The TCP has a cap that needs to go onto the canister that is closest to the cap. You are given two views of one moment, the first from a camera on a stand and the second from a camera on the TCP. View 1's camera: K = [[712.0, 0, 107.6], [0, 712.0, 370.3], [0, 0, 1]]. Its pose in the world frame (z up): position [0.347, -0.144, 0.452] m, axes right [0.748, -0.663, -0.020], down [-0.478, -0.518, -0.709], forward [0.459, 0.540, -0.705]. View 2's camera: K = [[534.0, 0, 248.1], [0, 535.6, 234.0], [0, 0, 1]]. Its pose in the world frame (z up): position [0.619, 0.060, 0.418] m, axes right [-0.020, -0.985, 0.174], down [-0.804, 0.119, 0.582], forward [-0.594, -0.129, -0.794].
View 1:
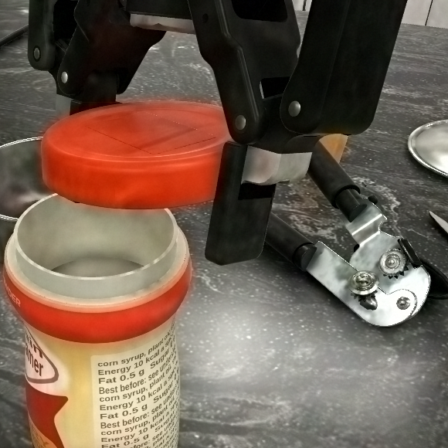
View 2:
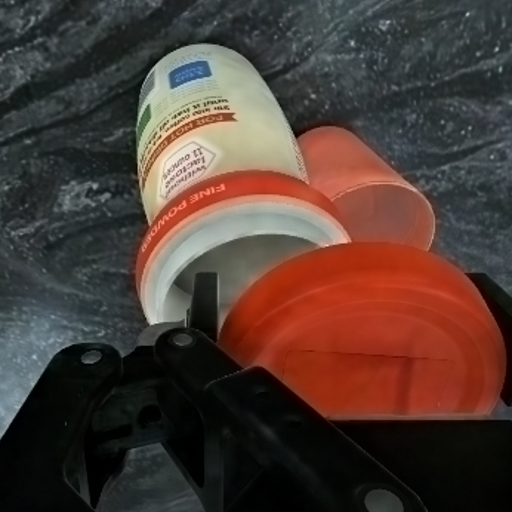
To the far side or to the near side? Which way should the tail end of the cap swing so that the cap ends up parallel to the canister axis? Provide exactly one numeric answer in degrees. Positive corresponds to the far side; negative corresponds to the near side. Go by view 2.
7
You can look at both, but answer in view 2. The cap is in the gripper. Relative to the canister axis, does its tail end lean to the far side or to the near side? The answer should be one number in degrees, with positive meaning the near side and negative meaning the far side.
7
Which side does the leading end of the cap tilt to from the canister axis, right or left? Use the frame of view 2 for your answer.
right
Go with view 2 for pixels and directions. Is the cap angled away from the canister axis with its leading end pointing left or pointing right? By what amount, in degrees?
7 deg right
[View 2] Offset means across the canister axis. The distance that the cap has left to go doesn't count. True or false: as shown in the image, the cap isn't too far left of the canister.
True
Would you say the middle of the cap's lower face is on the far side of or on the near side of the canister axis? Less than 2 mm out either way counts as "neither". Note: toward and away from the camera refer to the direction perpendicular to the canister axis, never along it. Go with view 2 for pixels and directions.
near side
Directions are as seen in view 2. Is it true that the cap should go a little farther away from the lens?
Yes
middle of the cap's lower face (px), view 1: (148, 168)
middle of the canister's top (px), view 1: (95, 228)
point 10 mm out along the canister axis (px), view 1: (94, 206)
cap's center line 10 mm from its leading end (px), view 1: (148, 139)
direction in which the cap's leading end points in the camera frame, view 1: [0.05, 0.82, 0.57]
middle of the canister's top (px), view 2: (257, 310)
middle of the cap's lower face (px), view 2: (351, 356)
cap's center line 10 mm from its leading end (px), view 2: (358, 384)
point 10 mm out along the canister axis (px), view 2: (263, 333)
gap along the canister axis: 31 mm
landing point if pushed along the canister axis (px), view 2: (320, 282)
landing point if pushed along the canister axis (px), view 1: (147, 241)
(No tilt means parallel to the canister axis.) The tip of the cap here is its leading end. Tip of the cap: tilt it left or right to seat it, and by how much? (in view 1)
Left by 2°
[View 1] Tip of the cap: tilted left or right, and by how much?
Right by 2°
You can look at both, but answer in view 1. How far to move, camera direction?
9 mm away from the camera.
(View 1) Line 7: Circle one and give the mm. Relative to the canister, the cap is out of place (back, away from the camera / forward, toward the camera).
Forward, toward the camera, 9 mm
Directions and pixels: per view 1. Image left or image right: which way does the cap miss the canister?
Image right
